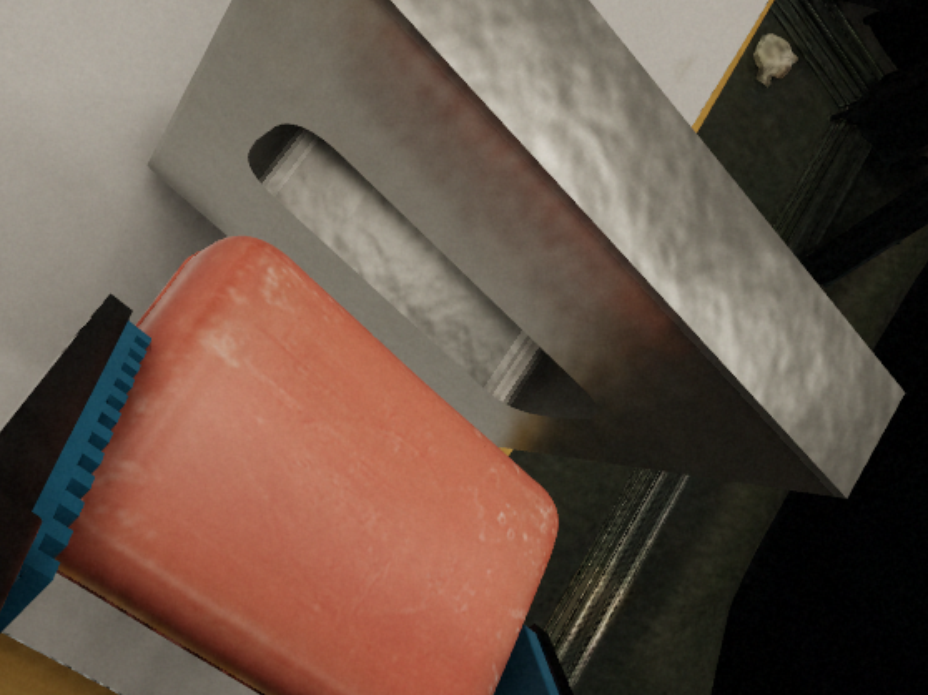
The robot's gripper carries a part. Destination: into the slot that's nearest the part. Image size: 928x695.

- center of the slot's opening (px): [423, 290]
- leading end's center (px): [389, 381]
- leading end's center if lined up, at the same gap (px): [360, 379]
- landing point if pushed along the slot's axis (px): [456, 285]

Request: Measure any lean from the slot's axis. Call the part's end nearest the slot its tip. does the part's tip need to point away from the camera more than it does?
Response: no

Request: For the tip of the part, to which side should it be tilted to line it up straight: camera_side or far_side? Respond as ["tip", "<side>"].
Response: ["tip", "camera_side"]

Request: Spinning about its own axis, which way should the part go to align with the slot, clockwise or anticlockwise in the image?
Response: It should go anticlockwise.

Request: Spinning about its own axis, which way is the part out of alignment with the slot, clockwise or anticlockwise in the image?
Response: It's out clockwise.

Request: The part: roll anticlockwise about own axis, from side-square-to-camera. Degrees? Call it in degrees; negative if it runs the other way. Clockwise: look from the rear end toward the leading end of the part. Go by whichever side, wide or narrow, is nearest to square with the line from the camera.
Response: -26

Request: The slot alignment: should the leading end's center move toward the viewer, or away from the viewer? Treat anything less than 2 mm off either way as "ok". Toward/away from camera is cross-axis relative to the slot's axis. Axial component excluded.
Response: away

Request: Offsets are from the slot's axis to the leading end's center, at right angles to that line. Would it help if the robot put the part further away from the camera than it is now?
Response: Yes

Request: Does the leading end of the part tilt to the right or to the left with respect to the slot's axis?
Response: left

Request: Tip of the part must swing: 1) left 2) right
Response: 2
